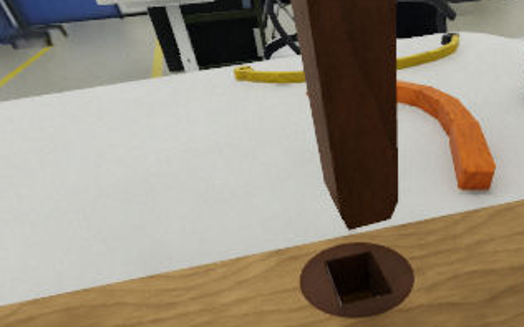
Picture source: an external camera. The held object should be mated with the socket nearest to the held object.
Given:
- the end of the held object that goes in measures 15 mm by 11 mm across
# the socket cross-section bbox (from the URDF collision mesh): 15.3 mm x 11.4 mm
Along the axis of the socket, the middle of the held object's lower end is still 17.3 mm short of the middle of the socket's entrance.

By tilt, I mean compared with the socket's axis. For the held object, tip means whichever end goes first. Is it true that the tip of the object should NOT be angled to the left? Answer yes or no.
no
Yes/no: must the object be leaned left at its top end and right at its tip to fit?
no
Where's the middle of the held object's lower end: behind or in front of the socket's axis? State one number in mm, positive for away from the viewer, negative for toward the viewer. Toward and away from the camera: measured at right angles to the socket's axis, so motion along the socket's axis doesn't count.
0.2
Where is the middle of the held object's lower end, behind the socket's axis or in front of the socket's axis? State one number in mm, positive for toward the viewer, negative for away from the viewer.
-0.2
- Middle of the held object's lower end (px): (360, 210)
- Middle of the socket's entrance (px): (356, 276)
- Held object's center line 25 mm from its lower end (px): (344, 56)
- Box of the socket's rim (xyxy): [325, 252, 390, 303]
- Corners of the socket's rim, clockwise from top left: (325, 261), (369, 252), (390, 291), (340, 303)
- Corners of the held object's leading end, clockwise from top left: (331, 201), (372, 190), (394, 220), (347, 233)
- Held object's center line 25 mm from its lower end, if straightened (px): (357, 55)
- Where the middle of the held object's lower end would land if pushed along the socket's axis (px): (362, 275)
